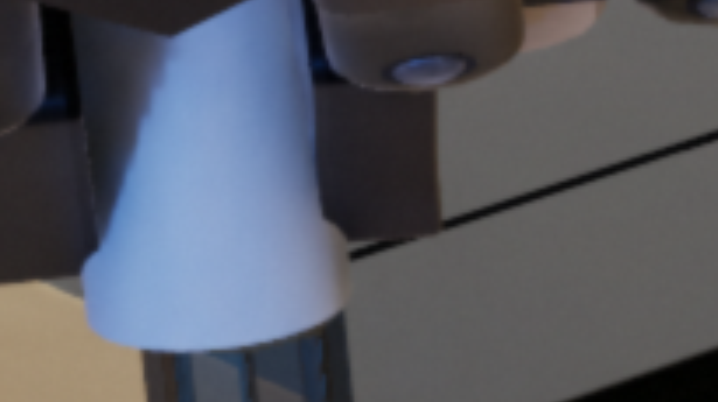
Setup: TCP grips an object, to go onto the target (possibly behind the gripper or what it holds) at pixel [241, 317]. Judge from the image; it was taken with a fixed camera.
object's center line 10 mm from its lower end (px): (203, 164)
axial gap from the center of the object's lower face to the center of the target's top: 0 mm
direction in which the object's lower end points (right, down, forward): [0.11, 0.94, 0.32]
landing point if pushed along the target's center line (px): (220, 308)
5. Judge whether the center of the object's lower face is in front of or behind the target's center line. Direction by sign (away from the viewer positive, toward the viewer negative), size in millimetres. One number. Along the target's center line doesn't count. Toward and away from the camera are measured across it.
2
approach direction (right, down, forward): [0.10, 0.94, 0.34]
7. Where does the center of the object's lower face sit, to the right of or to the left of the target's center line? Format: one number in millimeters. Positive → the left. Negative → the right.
1
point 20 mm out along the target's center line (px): (210, 32)
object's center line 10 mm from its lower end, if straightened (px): (204, 165)
